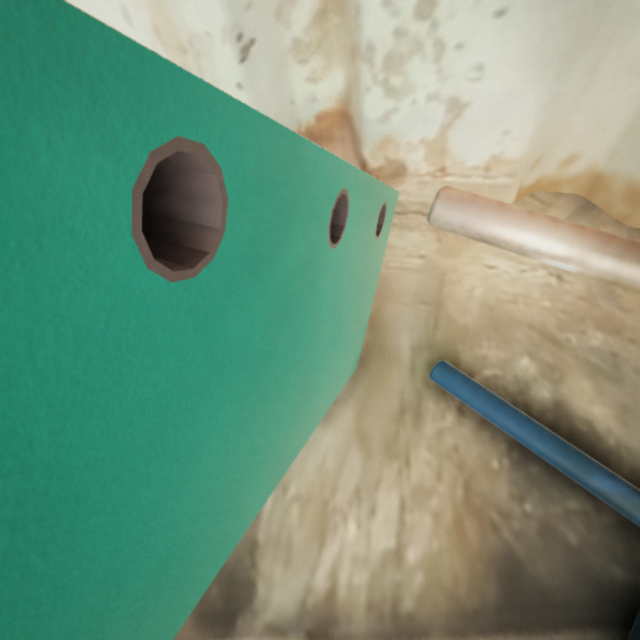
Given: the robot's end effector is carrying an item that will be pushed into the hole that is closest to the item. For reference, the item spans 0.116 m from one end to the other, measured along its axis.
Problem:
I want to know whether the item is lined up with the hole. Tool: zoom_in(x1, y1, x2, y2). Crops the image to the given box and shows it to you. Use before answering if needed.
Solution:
zoom_in(240, 30, 630, 420)
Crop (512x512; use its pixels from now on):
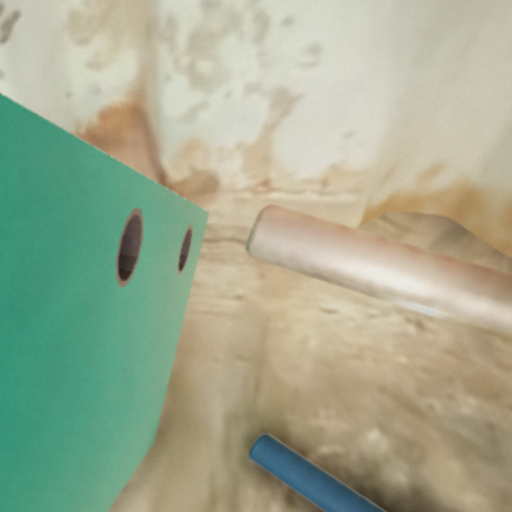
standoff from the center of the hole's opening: 22.8 mm
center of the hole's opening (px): (130, 248)
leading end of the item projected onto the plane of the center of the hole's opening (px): (138, 208)
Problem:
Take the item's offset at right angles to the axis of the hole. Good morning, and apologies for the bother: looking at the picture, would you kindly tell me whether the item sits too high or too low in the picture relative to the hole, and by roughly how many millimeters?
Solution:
Too high, by 8.0 mm
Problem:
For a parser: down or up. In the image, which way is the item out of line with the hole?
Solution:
up
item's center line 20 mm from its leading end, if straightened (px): (368, 250)
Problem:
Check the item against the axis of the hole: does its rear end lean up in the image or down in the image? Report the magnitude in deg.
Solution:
7 deg down
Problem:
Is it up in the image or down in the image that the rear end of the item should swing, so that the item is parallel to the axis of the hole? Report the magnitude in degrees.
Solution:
7 deg up
